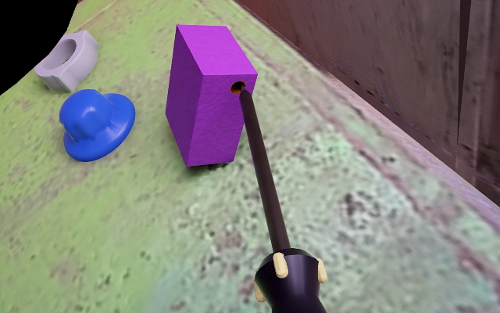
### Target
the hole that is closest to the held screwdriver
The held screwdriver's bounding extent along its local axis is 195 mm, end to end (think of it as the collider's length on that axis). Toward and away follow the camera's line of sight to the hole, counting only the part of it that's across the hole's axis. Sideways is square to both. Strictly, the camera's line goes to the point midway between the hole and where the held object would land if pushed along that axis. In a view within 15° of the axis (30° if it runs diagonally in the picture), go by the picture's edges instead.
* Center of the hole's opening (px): (238, 87)
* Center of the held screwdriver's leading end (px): (242, 84)
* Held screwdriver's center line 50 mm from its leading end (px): (259, 158)
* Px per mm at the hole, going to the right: 2.1
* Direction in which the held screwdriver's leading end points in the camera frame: [-0.15, -0.69, 0.71]
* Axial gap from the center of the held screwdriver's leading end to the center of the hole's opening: 3.7 mm
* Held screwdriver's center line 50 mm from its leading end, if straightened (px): (286, 157)
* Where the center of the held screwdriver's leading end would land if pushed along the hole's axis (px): (239, 80)

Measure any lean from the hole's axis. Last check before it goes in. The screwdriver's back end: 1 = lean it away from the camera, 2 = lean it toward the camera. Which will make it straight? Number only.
1

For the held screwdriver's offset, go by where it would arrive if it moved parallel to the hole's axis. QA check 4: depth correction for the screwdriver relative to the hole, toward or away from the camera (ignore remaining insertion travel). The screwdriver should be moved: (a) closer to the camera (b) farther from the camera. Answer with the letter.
b

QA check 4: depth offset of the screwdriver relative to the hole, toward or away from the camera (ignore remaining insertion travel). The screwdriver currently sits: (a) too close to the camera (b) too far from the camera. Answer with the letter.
a

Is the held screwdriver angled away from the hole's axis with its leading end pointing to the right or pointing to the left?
Right

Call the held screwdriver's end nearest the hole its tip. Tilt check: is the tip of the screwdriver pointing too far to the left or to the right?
right
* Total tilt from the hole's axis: 13°
